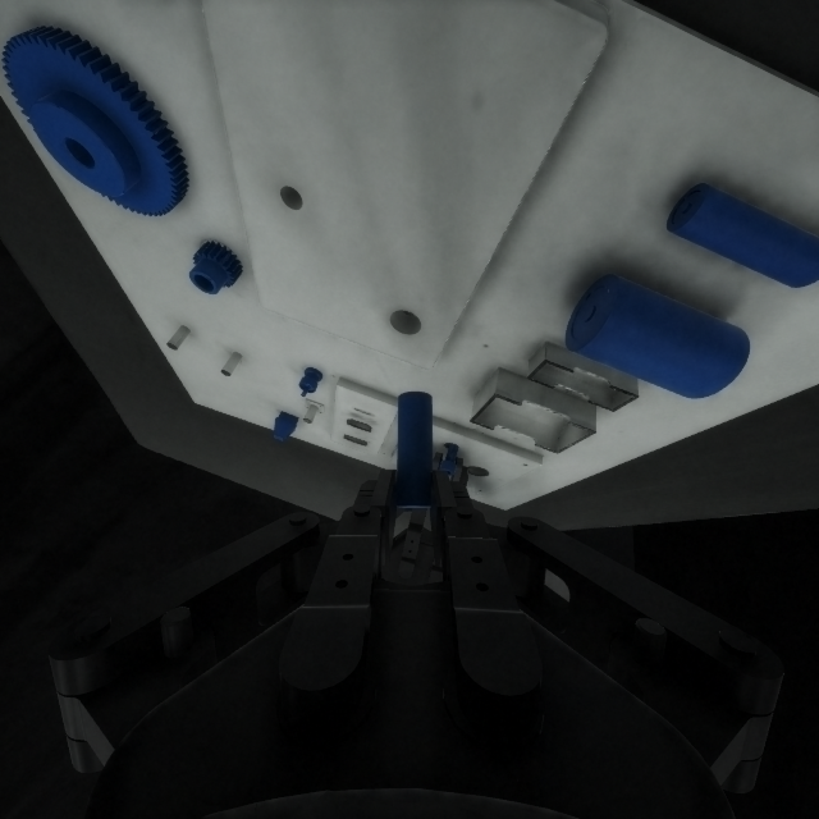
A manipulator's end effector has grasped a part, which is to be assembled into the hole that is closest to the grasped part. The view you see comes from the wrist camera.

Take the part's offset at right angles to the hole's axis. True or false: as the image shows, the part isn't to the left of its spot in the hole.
True
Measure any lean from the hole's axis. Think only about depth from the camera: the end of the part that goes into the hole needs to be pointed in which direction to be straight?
Away from the camera
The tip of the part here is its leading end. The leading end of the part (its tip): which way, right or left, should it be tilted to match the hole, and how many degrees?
Right, 16°
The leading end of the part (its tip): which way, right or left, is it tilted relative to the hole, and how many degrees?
Left, 16°
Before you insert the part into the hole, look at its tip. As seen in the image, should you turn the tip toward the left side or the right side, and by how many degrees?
The right side, 16 degrees
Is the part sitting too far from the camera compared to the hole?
Yes
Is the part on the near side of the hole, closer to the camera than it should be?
No
